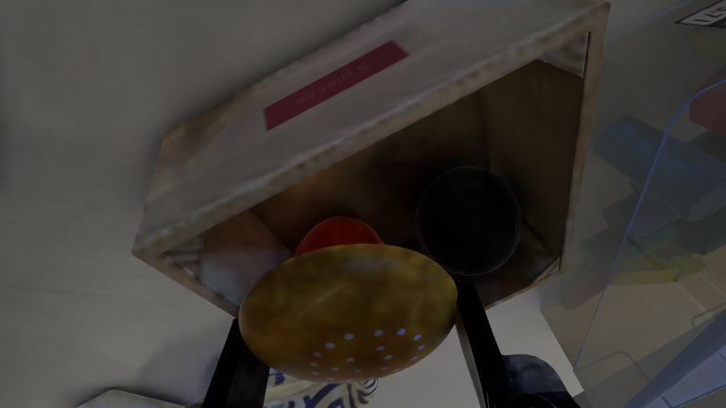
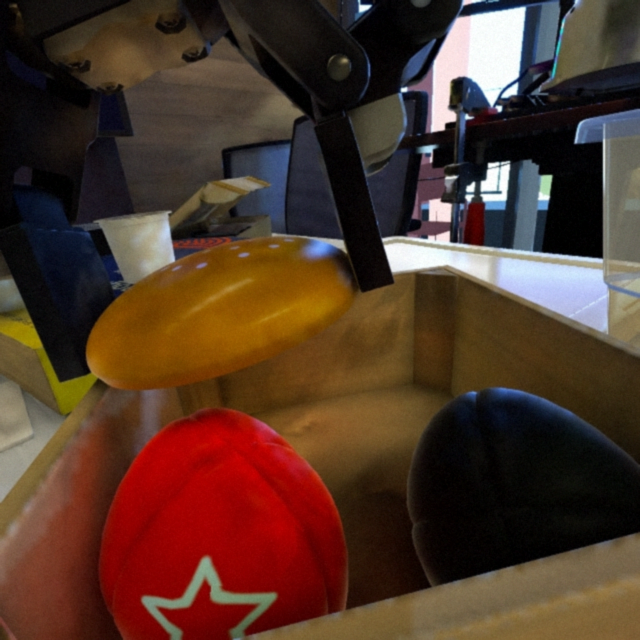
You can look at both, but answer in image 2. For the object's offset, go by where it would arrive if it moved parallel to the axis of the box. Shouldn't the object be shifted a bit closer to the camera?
Yes
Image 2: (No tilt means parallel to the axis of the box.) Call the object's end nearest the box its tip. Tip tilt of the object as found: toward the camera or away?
As found, the tip is tilted 2° toward the camera.
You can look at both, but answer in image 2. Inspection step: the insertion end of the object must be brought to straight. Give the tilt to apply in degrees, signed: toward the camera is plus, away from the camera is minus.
-2°
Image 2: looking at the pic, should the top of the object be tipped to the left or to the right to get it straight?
right
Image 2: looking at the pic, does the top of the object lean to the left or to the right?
left
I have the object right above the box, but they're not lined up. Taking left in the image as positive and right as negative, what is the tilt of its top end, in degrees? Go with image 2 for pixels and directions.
10°
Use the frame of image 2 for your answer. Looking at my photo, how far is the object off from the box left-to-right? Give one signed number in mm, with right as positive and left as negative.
-28.9 mm
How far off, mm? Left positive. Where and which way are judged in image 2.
28.9 mm
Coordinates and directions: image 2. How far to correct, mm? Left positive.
-28.9 mm
